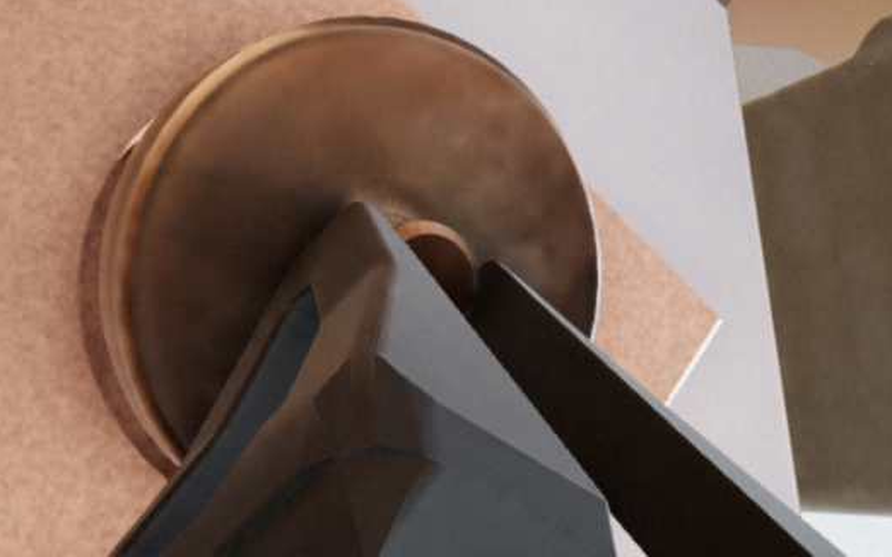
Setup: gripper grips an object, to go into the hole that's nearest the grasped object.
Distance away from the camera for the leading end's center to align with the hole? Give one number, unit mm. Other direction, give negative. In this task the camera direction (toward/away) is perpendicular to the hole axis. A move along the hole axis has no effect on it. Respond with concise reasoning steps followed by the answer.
Leading end at (343, 272), hole at (310, 288)
Gap along the axis ≈ 14.1 mm
Pushed straight in, it lands at (310, 285)
Its miss has a component of 0.7 px away from the camera
Scale that way ≈ 6.18 px/mm
Offset = 0.7 / 6.18 = 0.1 mm
Answer: -0.1
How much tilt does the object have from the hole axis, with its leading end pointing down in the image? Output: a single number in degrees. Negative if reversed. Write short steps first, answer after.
Leading end at (343, 272)
10 mm back along its center line: (371, 276)
If it were straight, that would be at (369, 261)
The difference has a component of 14.3 px down in the image
At about 7.54 px/mm, that's 14.3 / 7.54 = 1.9 mm
Its tail end leans asin(1.9 / 10) = 11° that way, so its leading end points up in the image
Answer: -11
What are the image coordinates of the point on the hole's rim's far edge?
(494, 212)
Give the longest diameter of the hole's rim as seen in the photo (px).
463
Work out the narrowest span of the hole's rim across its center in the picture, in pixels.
431
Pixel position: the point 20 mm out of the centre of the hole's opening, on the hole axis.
(358, 268)
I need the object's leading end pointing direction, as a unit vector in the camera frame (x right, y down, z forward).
[-0.38, 0.05, 0.93]
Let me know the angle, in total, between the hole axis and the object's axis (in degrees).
11
